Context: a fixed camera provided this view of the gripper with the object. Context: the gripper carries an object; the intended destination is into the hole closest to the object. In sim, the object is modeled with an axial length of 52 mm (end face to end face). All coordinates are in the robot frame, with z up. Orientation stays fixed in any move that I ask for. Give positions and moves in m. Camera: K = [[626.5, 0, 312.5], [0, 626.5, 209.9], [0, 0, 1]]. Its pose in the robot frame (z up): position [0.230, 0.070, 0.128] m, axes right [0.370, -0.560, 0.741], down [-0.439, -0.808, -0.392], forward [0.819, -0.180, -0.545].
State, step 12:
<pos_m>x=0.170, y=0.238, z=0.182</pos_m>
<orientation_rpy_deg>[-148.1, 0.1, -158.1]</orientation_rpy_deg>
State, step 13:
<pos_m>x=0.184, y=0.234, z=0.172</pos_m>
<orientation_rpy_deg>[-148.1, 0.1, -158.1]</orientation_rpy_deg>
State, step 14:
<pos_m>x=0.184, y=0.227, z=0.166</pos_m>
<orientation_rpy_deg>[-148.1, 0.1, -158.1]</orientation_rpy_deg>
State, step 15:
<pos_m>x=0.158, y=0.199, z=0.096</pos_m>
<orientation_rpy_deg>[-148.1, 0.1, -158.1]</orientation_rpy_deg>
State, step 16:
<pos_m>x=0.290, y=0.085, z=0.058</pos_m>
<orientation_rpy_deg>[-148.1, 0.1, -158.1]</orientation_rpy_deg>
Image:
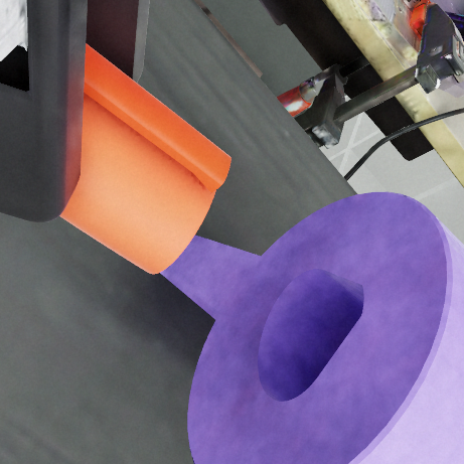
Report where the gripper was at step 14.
x=0.184, y=0.227, z=0.166
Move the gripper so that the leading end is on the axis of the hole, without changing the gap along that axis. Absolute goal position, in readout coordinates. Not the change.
x=0.285, y=0.083, z=0.059
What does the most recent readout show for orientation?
[-148.1, 0.1, -158.1]
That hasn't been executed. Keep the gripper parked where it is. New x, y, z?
x=0.290, y=0.085, z=0.058
